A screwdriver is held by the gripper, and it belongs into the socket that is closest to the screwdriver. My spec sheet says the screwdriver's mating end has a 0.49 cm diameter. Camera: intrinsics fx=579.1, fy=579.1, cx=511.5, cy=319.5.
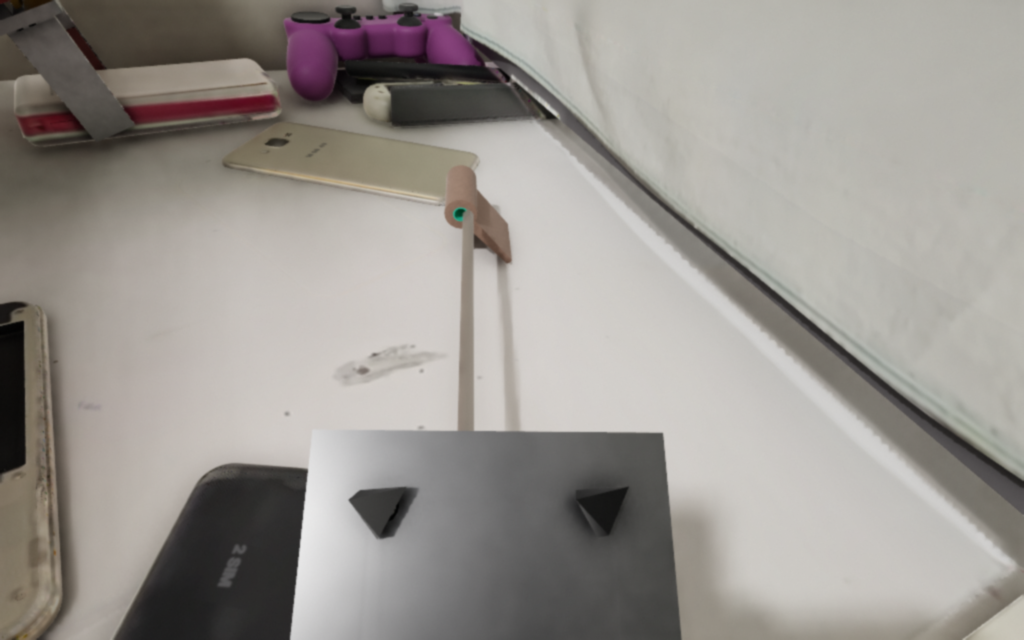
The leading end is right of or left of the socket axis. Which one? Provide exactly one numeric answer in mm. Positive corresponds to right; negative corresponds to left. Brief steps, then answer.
Leading end at [468, 209], socket at [460, 214]
Gap along the axis ≈ 10.0 mm
Pushed straight in, it lands at [468, 199]
Its miss has a component of 7.1 px right
Scale that way ≈ 2.09 px/mm
Offset = 7.1 / 2.09 = 3.4 mm
=> 3.4
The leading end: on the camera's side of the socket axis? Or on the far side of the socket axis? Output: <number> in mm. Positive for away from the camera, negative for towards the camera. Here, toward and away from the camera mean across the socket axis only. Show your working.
Leading end at [468, 209], socket at [460, 214]
Gap along the axis ≈ 10.0 mm
Pushed straight in, it lands at [468, 199]
Its miss has a component of 15.1 px towards the camera
Scale that way ≈ 1.87 px/mm
Offset = 15.1 / 1.87 = 8.1 mm
=> -8.1
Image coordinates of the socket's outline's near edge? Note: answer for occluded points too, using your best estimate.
[460, 208]
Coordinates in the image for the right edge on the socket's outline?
[467, 214]
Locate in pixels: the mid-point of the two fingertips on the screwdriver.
[464, 562]
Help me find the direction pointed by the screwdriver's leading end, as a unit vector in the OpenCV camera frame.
[-0.05, -0.63, 0.77]
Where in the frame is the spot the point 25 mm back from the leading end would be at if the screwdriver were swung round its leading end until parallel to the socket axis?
[468, 237]
